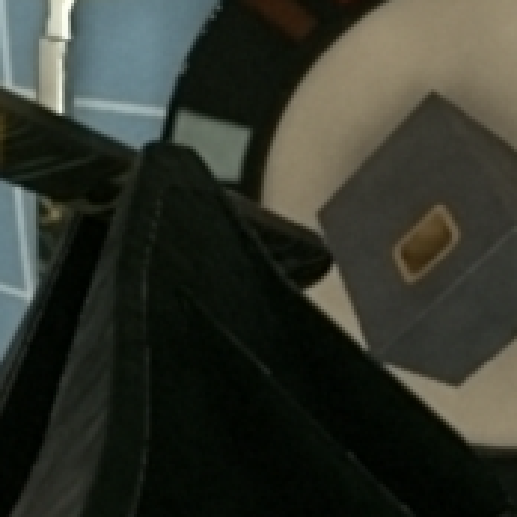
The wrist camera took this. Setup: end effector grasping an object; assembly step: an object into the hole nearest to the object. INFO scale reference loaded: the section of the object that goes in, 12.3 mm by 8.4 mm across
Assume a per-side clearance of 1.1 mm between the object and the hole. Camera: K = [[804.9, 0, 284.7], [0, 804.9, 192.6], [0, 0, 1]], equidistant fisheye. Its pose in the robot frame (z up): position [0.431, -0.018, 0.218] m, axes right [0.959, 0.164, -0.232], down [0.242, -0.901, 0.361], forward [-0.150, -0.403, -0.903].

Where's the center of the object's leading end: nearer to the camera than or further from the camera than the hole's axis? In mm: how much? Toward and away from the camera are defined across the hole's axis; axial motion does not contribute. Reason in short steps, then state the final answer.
Leading end at (317, 267), hole at (425, 244)
Gap along the axis ≈ 29.6 mm
Pushed straight in, it lands at (409, 305)
Its miss has a component of 11.2 px nearer to the camera
Scale that way ≈ 2.97 px/mm
Offset = 11.2 / 2.97 = 3.8 mm
Final answer: nearer, 3.8 mm

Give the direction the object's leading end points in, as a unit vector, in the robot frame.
[0.57, -0.47, -0.68]

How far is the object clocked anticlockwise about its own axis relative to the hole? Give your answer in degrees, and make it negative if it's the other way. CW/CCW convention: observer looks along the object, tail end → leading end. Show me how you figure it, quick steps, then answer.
Across its leading end, its midline runs from (301, 280) to (333, 253)
Matched to the hole, that would run from (301, 280) to (333, 253)
So it's rolled about 0°
Final answer: 0

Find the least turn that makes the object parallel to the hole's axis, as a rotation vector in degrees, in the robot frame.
[-2, -11, 6]

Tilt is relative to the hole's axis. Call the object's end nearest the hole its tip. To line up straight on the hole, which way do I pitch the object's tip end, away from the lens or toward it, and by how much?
Toward the lens, 12°

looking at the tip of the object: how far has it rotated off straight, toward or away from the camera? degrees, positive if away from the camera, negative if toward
+12°

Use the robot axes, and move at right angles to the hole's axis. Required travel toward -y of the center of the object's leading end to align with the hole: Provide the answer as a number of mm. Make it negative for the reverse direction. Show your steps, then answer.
Move toward the bottom of the picture ≈ -14.6 mm, along [-0.18, -0.88, 0.45]
Move further from the camera ≈ 3.8 mm, along [-0.67, -0.23, -0.71]
y: -14.6 × -0.88 + 3.8 × -0.23 = 12.0 mm
Final answer: -12.0

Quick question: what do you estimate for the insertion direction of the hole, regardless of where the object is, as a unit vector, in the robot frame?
[0.72, -0.42, -0.54]

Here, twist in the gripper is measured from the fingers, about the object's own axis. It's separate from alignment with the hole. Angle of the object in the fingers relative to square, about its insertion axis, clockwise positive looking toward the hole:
-8°
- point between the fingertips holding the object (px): (99, 167)
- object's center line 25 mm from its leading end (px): (238, 234)
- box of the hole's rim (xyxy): [397, 209, 454, 279]
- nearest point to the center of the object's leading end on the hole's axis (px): (336, 199)
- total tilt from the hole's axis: 12°
